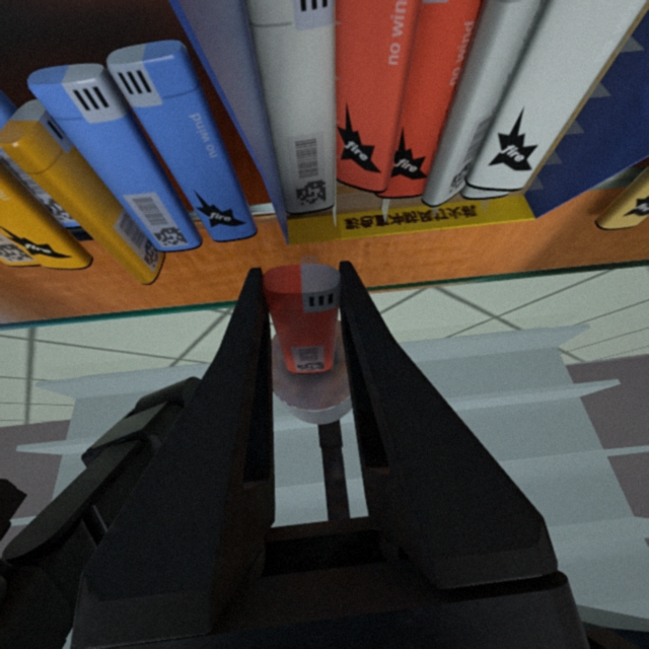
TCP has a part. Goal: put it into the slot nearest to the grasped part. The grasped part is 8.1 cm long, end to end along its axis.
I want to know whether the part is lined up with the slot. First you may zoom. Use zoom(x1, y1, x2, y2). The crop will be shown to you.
zoom(230, 280, 370, 420)
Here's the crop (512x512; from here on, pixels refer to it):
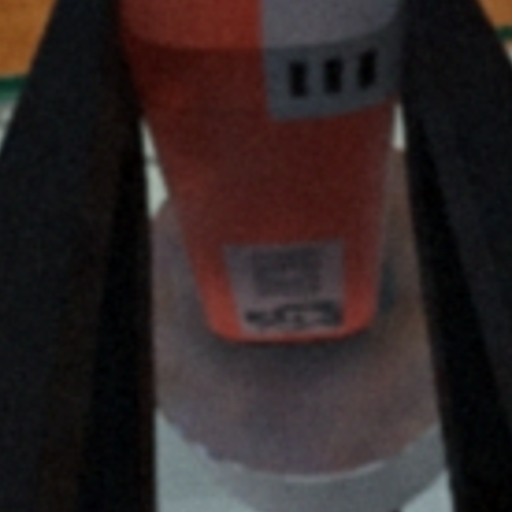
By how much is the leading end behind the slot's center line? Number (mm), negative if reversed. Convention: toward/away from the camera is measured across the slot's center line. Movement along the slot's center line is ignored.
-2.0
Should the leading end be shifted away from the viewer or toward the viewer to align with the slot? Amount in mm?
away, 2.0 mm
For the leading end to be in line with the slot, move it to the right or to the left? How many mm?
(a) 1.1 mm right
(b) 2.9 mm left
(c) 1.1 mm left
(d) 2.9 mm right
d
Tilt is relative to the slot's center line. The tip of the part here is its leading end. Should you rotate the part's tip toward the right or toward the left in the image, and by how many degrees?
Toward the right, 3°
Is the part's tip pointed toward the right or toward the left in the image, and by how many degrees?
Toward the left, 3°
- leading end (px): x=291, y=307
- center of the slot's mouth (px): x=308, y=291
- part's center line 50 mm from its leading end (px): x=276, y=156
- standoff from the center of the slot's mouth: 0.9 mm
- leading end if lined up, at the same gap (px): x=307, y=289
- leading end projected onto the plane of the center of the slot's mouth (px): x=292, y=309
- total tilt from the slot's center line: 3 deg
